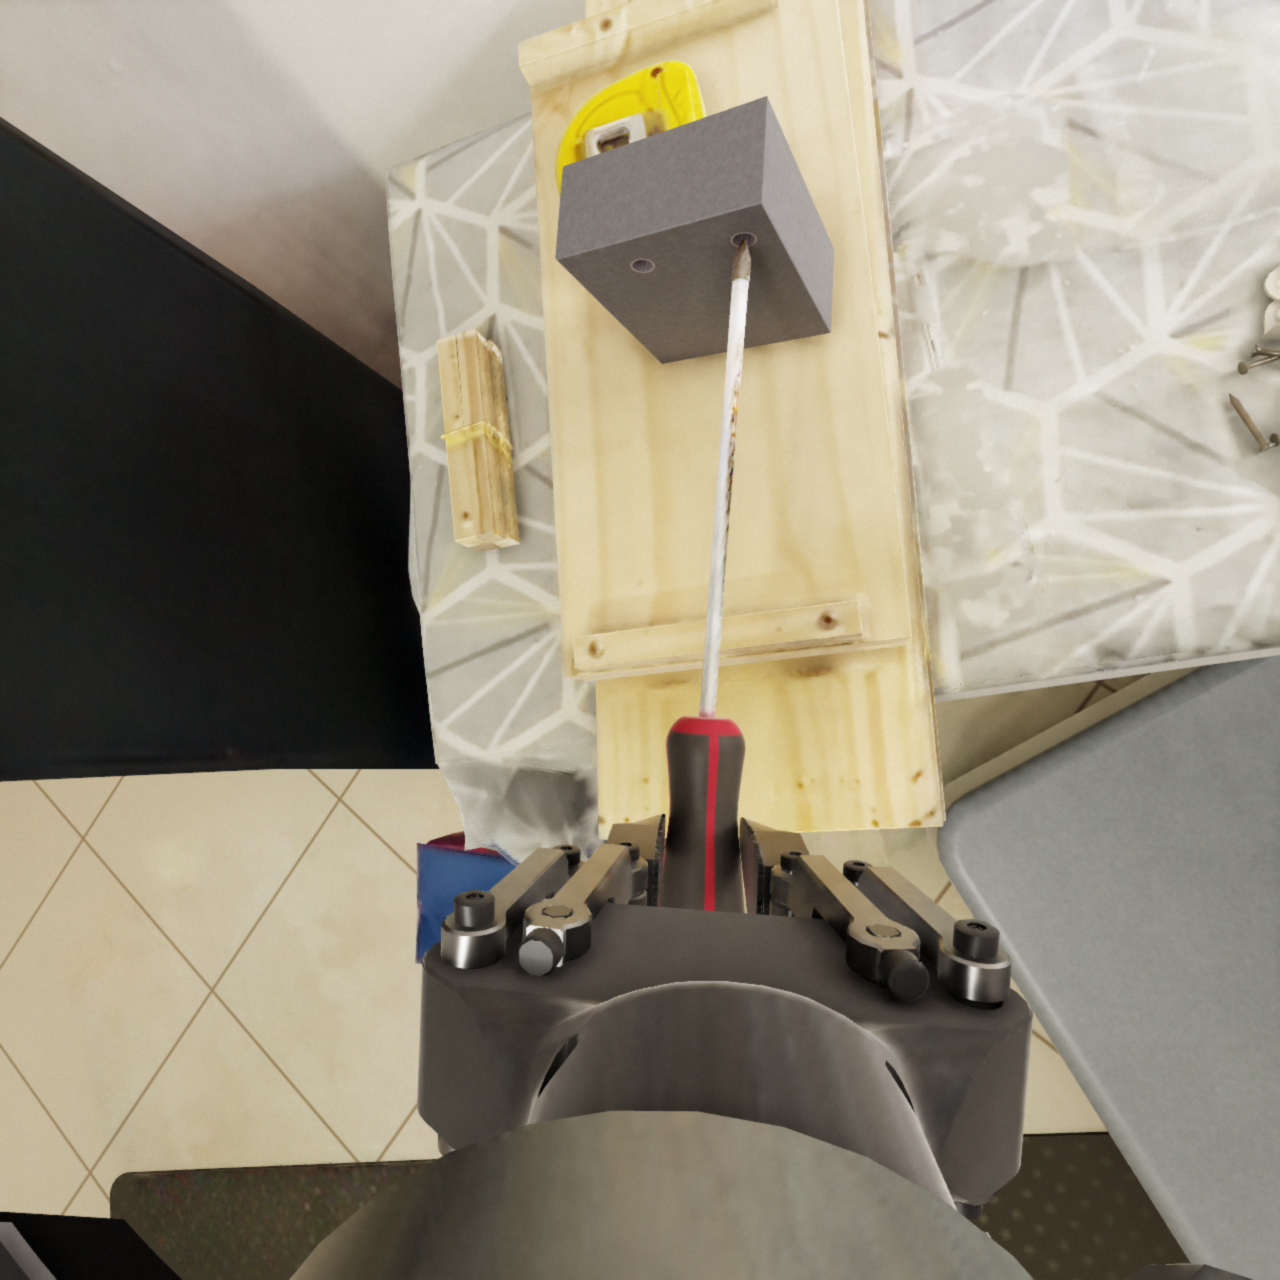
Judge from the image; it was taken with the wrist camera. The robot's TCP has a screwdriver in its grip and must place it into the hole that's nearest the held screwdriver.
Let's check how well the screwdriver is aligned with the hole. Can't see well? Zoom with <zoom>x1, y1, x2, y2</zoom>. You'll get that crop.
<zoom>690, 200, 800, 310</zoom>
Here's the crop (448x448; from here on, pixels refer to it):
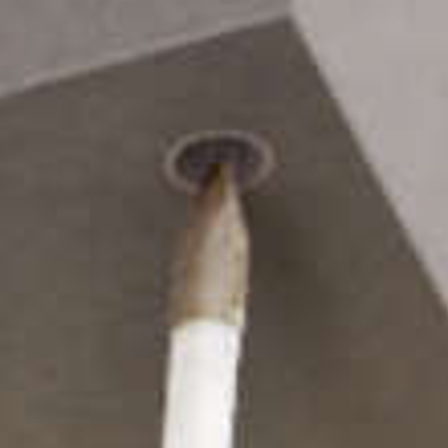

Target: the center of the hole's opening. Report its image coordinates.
(218, 162)

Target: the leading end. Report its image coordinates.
(217, 167)

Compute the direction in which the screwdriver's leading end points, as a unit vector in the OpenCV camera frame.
[0.05, -1.00, 0.03]

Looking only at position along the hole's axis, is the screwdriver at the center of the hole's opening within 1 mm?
Yes

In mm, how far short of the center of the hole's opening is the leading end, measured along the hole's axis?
1 mm

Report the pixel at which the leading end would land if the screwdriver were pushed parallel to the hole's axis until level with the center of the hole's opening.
(218, 159)

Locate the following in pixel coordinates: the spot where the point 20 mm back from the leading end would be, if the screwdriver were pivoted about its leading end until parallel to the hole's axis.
(203, 421)

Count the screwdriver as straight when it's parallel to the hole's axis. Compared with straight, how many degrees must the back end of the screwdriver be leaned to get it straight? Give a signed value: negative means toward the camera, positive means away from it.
-4.4°
